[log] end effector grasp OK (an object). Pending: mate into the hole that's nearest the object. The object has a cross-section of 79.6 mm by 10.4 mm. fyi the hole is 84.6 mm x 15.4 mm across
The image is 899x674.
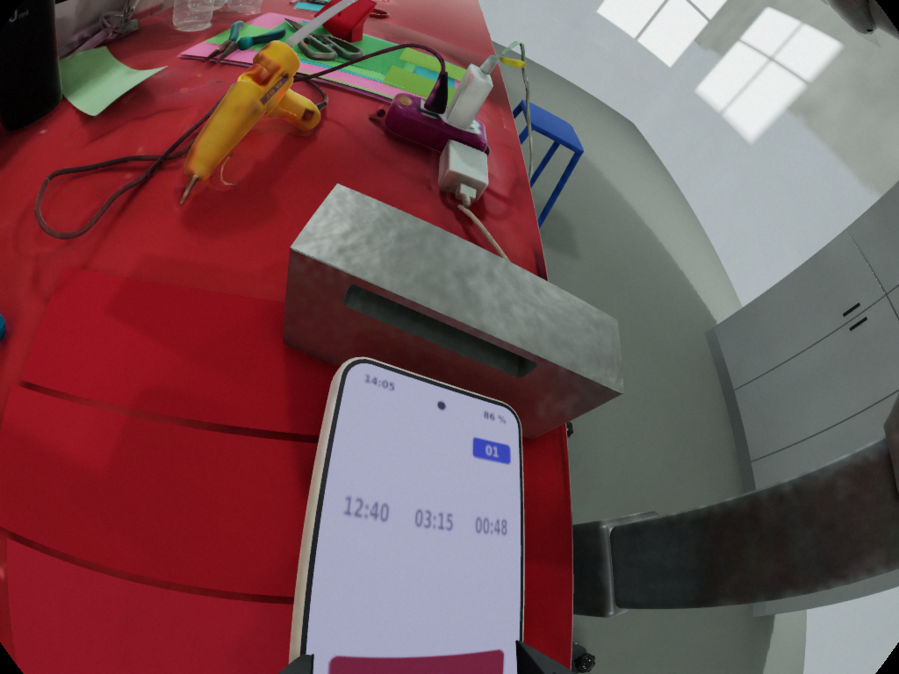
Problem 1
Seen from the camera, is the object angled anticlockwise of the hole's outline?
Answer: No
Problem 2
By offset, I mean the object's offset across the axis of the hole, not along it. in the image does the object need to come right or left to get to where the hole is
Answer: left
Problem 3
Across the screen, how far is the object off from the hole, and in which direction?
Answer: 2.3 mm to the right
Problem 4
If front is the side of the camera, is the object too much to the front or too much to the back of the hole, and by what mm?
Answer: Too much to the back, 7.0 mm.
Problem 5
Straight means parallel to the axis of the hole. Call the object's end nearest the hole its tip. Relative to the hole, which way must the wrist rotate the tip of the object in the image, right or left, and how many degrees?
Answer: Right, 8 degrees
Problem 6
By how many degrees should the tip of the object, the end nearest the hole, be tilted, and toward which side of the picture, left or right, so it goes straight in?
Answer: 8° to the right
